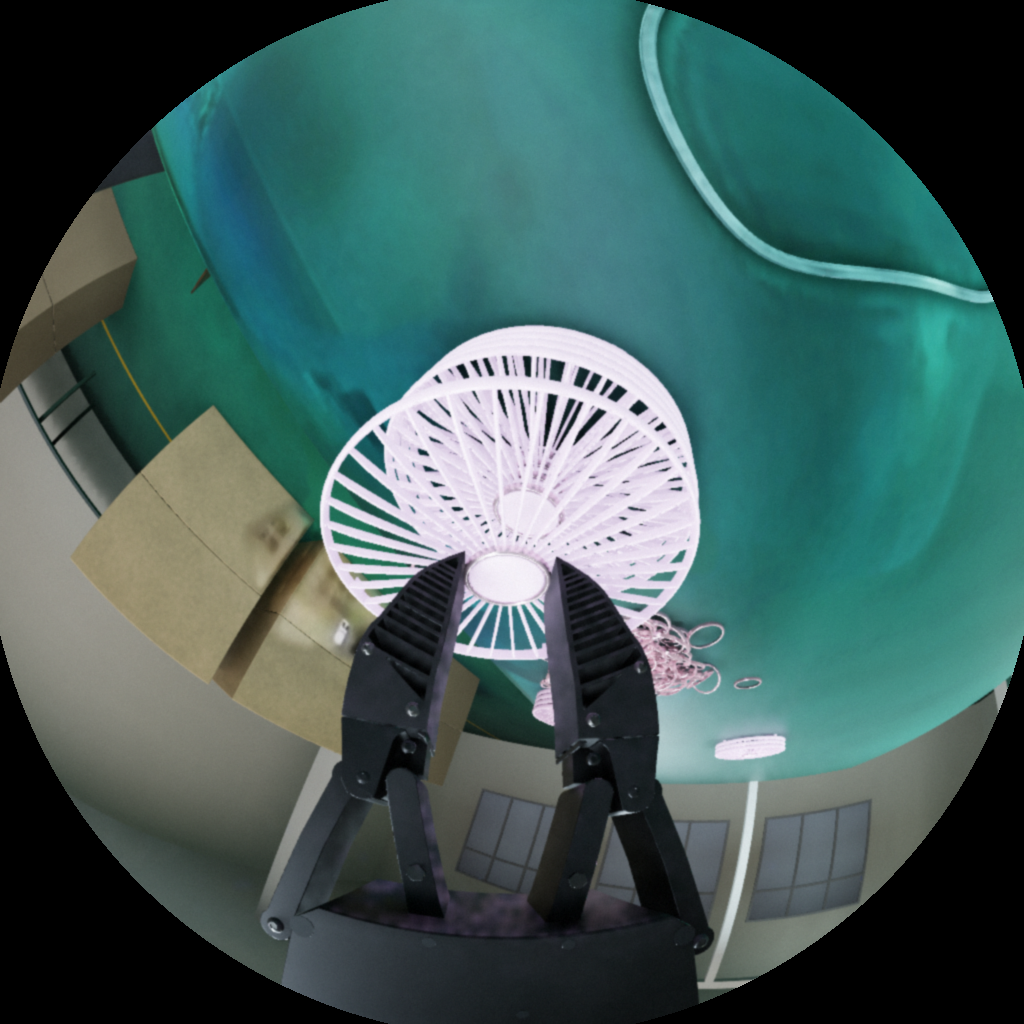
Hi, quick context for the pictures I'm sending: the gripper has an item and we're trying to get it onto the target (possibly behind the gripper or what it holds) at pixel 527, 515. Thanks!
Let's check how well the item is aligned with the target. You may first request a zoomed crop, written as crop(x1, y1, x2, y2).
crop(280, 320, 780, 820)
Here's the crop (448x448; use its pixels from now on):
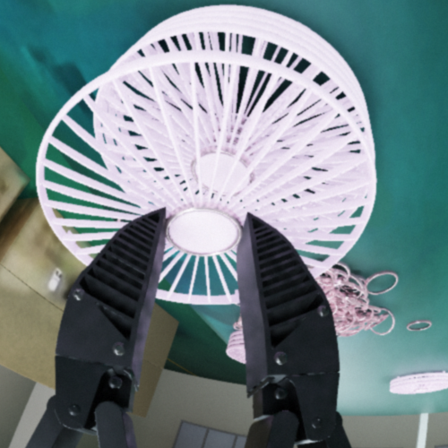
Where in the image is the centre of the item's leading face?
(204, 212)
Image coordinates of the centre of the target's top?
(221, 175)
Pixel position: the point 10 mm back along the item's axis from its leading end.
(203, 230)
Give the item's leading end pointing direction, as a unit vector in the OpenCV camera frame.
[0.03, -0.65, 0.76]
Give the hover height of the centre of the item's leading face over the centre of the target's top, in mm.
24 mm
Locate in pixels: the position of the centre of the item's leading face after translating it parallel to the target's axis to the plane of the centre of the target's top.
(218, 171)
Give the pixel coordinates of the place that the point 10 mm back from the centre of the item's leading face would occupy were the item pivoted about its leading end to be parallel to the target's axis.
(197, 231)
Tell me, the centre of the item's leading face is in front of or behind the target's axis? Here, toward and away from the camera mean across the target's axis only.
in front
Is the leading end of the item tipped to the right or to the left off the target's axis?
left
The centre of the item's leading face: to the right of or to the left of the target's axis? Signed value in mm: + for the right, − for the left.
-2
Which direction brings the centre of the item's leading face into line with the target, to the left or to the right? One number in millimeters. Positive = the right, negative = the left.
2
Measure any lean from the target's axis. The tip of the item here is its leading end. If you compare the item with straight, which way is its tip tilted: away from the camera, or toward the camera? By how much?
Away from the camera, 8.5 degrees
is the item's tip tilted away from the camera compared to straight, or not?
yes
